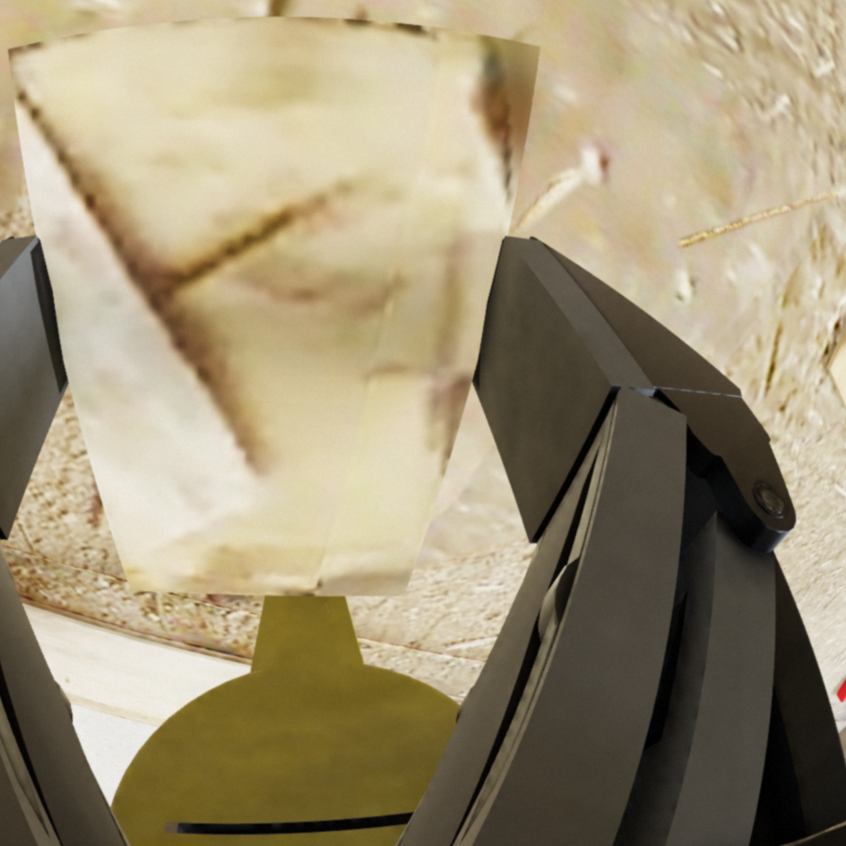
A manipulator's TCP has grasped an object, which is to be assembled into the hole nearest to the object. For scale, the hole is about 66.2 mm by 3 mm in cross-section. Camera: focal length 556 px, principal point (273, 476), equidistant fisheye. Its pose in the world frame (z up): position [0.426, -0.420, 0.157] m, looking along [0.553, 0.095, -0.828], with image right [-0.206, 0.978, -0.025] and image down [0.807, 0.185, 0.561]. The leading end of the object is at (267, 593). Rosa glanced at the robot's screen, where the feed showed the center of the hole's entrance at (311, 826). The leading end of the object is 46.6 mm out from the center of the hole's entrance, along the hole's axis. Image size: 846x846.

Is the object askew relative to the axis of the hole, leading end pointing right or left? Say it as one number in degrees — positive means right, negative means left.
-8.0

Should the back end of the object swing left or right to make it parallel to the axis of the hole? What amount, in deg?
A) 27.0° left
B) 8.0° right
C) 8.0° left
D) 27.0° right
C

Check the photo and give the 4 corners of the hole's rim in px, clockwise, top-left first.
(178, 822), (447, 807), (449, 818), (176, 833)

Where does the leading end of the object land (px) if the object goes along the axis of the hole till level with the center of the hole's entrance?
(289, 706)

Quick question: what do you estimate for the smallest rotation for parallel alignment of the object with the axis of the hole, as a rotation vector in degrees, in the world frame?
[0, 0, 8]

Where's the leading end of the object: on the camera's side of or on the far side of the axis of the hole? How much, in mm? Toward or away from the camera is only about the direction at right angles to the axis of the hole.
Far side, 36.9 mm

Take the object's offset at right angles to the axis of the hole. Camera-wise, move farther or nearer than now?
Nearer

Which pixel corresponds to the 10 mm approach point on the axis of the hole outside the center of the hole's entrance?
(308, 812)

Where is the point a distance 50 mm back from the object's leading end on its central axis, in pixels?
(271, 380)

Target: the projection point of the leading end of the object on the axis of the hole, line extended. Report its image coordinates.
(292, 739)

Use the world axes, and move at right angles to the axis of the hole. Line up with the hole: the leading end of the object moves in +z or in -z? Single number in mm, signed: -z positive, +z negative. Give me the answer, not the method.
-36.5

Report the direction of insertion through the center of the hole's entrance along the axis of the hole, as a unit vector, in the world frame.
[0.95, 0.33, 0.00]

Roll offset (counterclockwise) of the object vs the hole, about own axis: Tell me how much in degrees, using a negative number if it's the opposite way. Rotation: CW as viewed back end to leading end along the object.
0.8

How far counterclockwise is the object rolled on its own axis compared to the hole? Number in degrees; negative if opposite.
0.8

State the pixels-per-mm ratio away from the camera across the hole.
3.7
